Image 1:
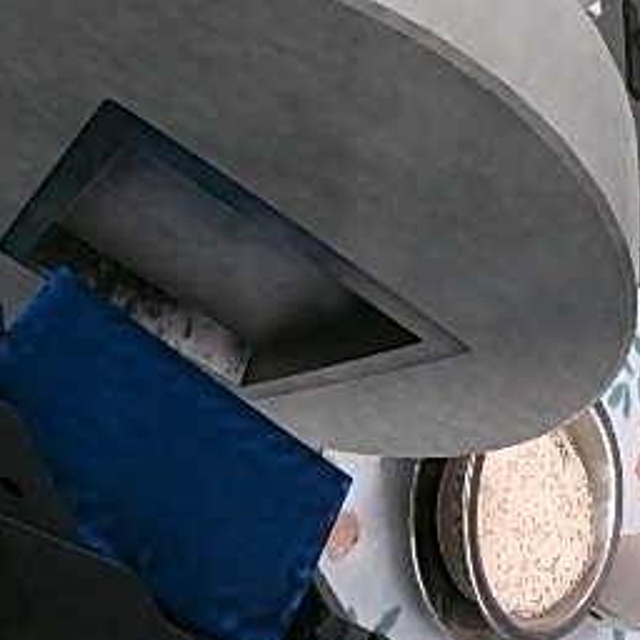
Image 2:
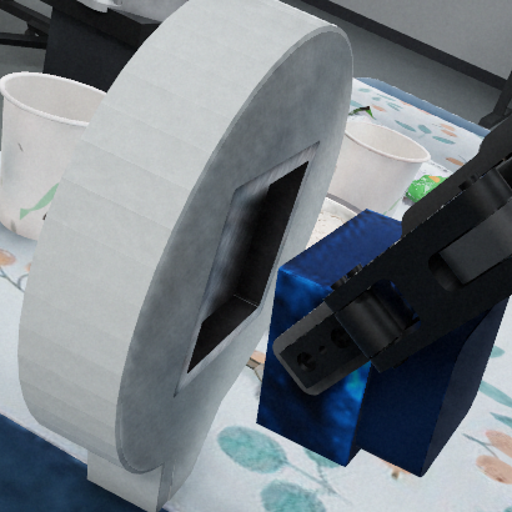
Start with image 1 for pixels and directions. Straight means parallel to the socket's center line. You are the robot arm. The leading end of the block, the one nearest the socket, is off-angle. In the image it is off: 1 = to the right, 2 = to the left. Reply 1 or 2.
1

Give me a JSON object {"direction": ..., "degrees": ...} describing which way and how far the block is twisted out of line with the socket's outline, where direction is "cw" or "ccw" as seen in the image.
{"direction": "ccw", "degrees": 6}

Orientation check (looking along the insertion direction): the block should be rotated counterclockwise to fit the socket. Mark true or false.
False

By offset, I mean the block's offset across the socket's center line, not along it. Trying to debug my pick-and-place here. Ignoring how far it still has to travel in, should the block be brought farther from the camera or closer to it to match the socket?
Closer

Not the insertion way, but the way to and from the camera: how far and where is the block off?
10 mm too far from the camera

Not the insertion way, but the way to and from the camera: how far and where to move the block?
10 mm closer to the camera

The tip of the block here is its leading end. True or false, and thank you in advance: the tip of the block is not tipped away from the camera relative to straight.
False

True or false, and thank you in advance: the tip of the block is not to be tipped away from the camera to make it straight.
True
